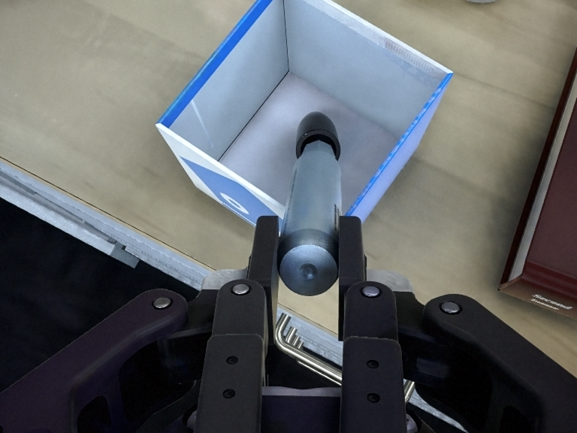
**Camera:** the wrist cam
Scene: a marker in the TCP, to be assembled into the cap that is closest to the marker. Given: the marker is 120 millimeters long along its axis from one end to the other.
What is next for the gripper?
Swing the marker's back end 3° right, pivoting on its leading end. Then slide it straight in.
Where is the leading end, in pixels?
(318, 156)
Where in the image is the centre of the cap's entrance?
(318, 151)
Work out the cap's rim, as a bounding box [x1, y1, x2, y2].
[300, 133, 336, 168]
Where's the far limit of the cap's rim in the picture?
(319, 168)
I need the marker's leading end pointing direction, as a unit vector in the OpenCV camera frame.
[0.07, -0.39, 0.92]
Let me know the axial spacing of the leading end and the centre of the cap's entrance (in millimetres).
8.5
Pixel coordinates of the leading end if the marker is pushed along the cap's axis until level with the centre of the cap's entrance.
(317, 151)
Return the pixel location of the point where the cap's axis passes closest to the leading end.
(318, 157)
